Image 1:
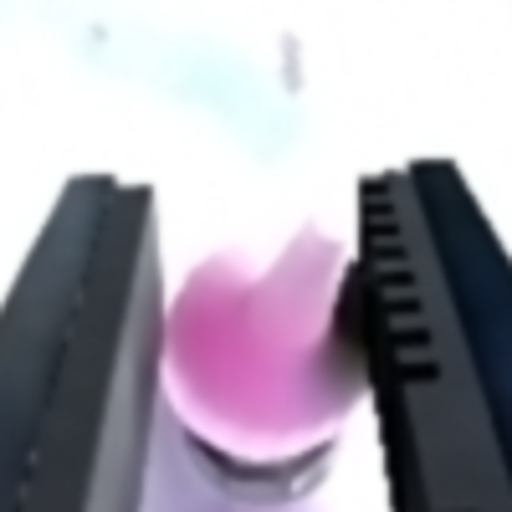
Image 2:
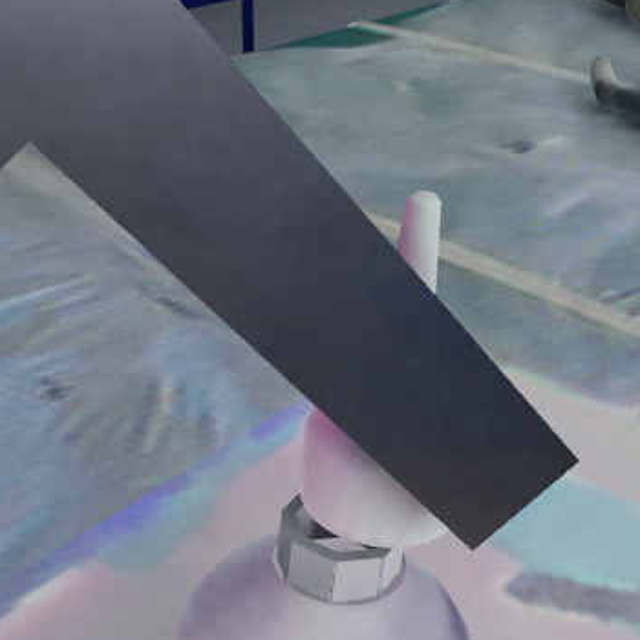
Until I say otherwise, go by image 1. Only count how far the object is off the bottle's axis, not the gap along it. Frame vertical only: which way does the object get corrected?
Toward the bottom
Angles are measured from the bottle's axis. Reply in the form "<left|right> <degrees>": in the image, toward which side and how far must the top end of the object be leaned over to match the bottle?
left 6
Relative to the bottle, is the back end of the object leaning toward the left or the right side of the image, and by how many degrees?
Toward the right side, 6 degrees
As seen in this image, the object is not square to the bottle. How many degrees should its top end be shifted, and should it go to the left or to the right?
6 degrees, to the left
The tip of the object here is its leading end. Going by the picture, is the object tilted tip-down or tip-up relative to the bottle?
tip-up
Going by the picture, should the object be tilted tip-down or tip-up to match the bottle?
tip-down
